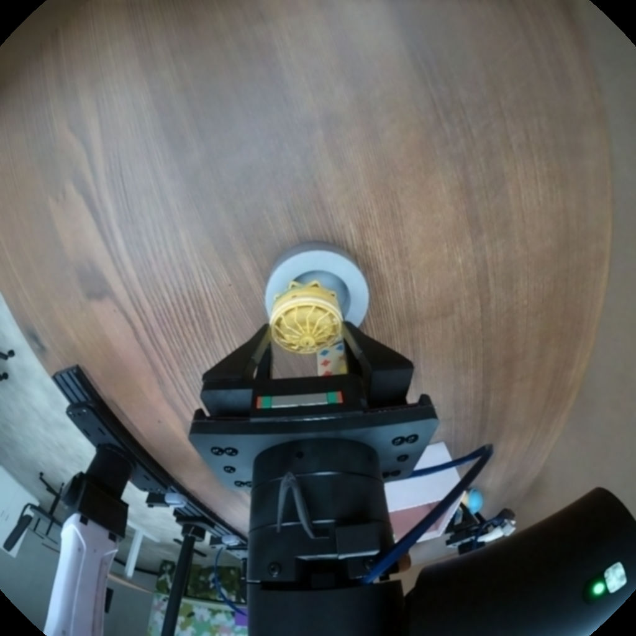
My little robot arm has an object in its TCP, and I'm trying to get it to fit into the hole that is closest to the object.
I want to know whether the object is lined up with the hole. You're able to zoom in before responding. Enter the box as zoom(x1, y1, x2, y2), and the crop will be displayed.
zoom(240, 220, 390, 370)
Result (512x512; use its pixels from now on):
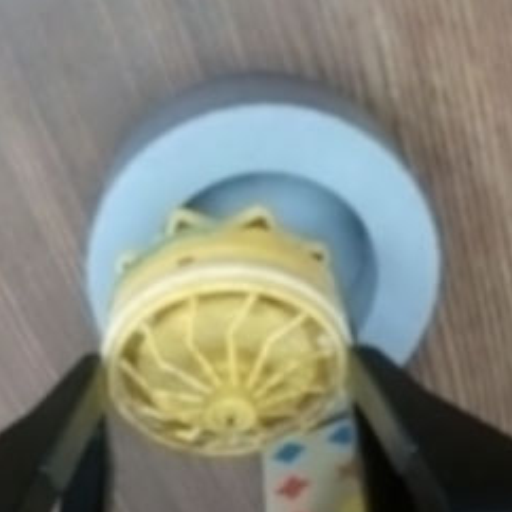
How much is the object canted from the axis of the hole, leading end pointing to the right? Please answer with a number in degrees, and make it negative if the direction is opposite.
0
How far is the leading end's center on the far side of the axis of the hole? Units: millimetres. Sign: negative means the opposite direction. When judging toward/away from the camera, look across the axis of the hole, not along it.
-1.2
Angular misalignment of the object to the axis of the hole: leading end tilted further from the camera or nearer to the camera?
nearer
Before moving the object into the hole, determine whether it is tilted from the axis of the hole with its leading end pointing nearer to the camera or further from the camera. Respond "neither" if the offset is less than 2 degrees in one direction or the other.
nearer
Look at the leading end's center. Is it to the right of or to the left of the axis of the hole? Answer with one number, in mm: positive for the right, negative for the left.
-9.2
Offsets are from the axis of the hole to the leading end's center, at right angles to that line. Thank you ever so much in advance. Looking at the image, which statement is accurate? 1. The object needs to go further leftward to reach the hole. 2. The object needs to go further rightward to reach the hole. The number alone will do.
2
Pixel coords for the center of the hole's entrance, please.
(264, 280)
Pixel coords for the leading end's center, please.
(224, 295)
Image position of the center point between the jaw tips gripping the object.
(227, 370)
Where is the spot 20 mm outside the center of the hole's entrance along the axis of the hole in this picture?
(269, 320)
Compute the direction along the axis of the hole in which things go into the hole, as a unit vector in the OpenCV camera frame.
[-0.05, -0.46, 0.89]
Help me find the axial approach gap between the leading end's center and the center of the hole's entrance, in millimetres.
9.0 mm
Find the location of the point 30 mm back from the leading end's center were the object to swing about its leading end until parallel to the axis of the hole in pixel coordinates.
(226, 362)
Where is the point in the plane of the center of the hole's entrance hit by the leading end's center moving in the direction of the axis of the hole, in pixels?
(223, 278)
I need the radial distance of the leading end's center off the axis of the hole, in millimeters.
9.3 mm
